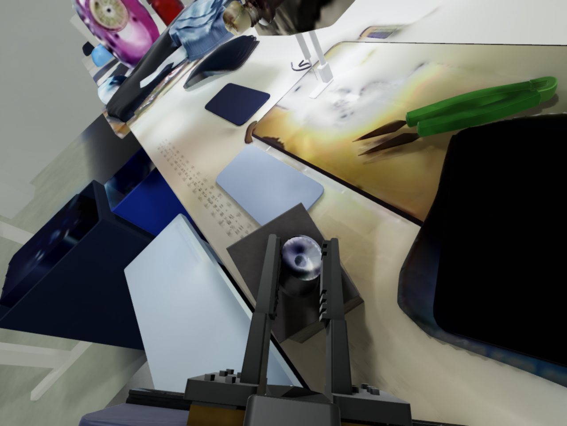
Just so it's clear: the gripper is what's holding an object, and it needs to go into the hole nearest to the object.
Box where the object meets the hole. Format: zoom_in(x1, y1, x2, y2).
zoom_in(240, 190, 400, 350)
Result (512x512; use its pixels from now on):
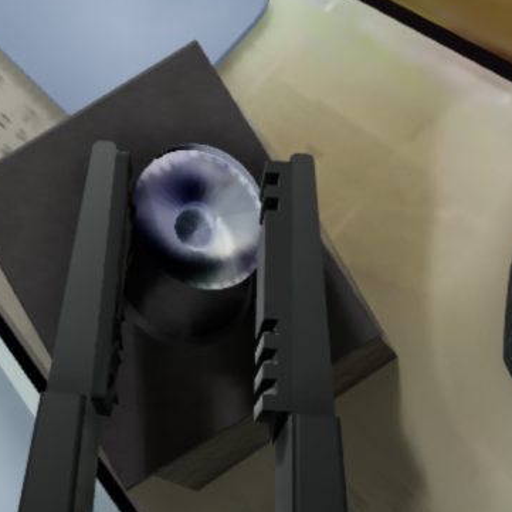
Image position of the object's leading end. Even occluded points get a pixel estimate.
[203, 209]
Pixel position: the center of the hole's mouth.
[178, 267]
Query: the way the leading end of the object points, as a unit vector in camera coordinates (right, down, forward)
[0.10, -0.12, 0.99]
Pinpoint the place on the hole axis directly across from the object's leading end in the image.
[177, 270]
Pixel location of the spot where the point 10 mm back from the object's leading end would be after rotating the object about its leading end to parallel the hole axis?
[203, 212]
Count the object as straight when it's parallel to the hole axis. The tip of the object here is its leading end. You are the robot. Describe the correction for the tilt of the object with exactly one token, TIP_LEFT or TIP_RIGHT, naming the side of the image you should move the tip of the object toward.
TIP_LEFT
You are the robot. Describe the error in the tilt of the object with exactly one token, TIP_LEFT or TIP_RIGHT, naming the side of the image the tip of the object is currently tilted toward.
TIP_RIGHT
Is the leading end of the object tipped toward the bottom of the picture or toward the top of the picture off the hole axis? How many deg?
up, 14°
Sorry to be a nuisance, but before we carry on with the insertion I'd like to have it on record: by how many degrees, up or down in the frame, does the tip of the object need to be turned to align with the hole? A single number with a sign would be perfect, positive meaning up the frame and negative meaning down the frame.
-14°
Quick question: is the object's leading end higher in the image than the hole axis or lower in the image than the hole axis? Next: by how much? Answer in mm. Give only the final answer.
higher, 10.5 mm
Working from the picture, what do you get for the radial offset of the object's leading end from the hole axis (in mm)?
11.4 mm
